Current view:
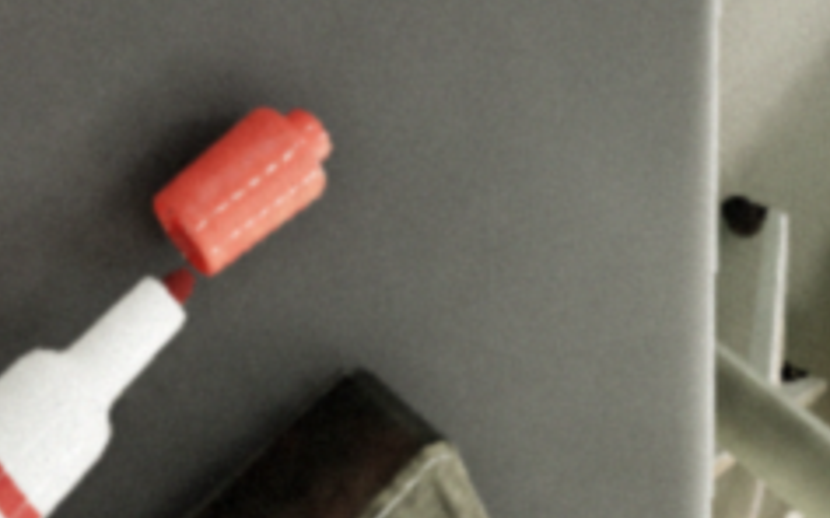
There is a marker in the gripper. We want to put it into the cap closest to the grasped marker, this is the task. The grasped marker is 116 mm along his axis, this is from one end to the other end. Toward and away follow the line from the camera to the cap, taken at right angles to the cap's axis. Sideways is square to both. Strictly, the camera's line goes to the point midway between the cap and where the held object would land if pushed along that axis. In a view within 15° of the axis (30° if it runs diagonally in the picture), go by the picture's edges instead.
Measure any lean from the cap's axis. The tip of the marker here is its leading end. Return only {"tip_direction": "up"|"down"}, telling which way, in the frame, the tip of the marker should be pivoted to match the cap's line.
{"tip_direction": "down"}
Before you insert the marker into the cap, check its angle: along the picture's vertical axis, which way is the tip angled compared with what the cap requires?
Up
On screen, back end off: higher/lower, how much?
Lower, 5°
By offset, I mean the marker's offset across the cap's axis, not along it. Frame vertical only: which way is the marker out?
Toward the bottom
